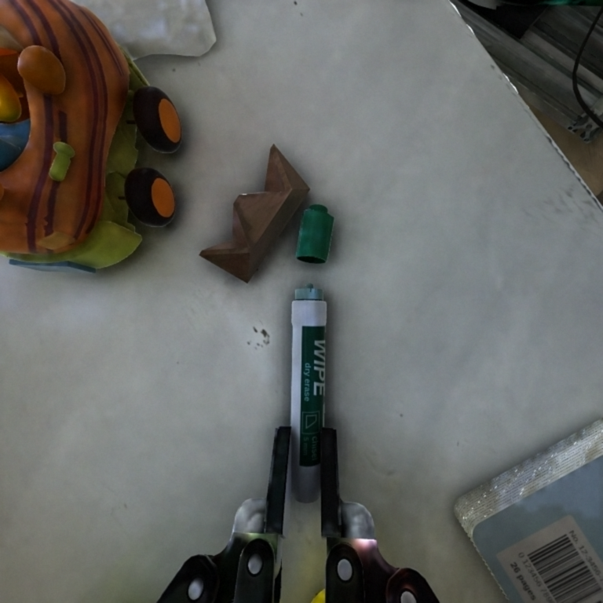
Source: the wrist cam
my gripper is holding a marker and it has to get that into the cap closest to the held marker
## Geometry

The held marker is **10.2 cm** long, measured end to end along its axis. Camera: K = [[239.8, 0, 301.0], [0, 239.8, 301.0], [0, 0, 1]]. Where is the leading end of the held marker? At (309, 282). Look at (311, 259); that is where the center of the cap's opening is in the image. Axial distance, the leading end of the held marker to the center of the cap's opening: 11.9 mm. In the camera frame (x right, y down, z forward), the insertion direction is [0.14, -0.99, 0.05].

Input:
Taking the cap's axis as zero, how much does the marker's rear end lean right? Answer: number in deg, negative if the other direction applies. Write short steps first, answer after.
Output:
Leading end at (309, 282)
50 mm back along its center line: (308, 383)
If it were straight, that would be at (296, 382)
The difference has a component of 12.0 px right
At about 2.02 px/mm, that's 12.0 / 2.02 = 5.9 mm
Its rear end leans asin(5.9 / 50) = 7° that way, so its leading end points left
So: 7
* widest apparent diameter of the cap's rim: 29 px
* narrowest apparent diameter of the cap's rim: 6 px
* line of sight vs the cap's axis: 77 degrees
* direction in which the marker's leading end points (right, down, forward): [0.02, -1.00, 0.05]
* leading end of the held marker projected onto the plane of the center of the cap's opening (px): (312, 259)
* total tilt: 7 degrees
